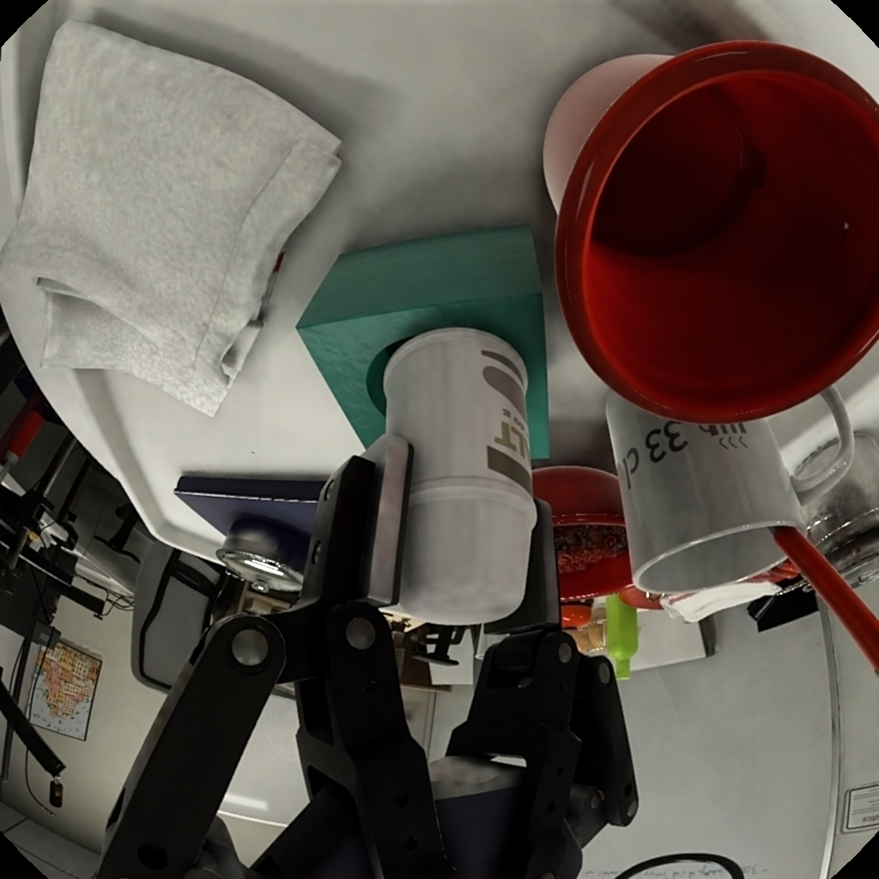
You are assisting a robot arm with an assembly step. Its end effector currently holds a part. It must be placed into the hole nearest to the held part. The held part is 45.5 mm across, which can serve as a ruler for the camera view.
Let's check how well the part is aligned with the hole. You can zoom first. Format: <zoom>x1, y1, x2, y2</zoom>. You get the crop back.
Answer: <zoom>150, 210, 630, 690</zoom>
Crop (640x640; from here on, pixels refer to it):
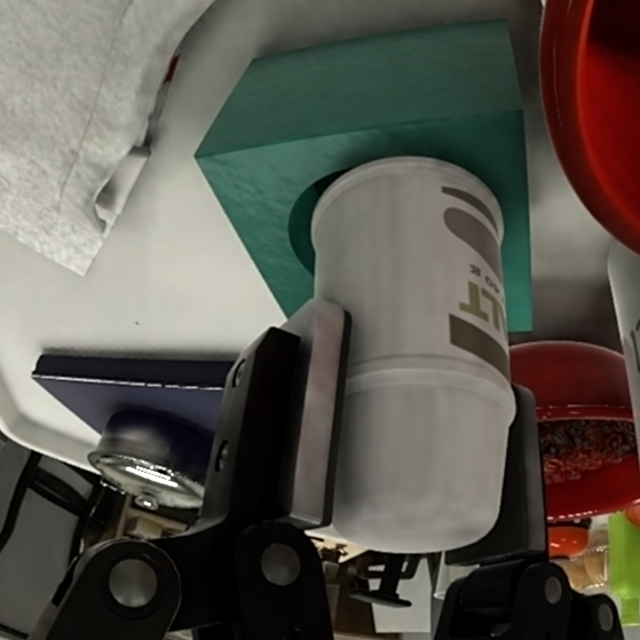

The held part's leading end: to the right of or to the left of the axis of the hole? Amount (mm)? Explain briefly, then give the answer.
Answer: Leading end at [407, 231], hole at [385, 243]
Gap along the axis ≈ 4.3 mm
Pushed straight in, it lands at [408, 218]
Its miss has a component of 20.0 px to the right
Scale that way ≈ 3.98 px/mm
Offset = 20.0 / 3.98 = 5.0 mm
=> 5.0 mm right

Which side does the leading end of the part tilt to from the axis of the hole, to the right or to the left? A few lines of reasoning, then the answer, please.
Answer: Leading end at [407, 231]
50 mm back along its center line: [412, 425]
If it were straight, that would be at [384, 423]
The difference has a component of 27.3 px to the right
At about 5.4 px/mm, that's 27.3 / 5.4 = 5.1 mm
Its rear end leans asin(5.1 / 50) = 6° that way, so its leading end points to the left
=> Left

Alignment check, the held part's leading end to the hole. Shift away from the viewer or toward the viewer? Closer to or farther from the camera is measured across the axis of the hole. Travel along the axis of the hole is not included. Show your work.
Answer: Leading end at [407, 231], hole at [385, 243]
Gap along the axis ≈ 4.3 mm
Pushed straight in, it lands at [408, 218]
Its miss has a component of 27.8 px toward the viewer
Scale that way ≈ 2.8 px/mm
Offset = 27.8 / 2.8 = 9.9 mm
=> Away

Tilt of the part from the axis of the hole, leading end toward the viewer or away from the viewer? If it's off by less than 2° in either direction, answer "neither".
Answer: neither

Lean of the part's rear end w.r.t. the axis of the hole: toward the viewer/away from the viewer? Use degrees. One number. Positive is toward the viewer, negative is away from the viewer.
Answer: 0
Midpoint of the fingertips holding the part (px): [408, 357]
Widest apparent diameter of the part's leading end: 190 px
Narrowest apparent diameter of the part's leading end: 135 px
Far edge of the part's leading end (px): [398, 290]
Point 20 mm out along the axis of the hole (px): [376, 305]
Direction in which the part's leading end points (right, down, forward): [0.00, -0.80, 0.60]
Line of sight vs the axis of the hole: 47°
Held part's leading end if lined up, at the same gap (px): [383, 256]
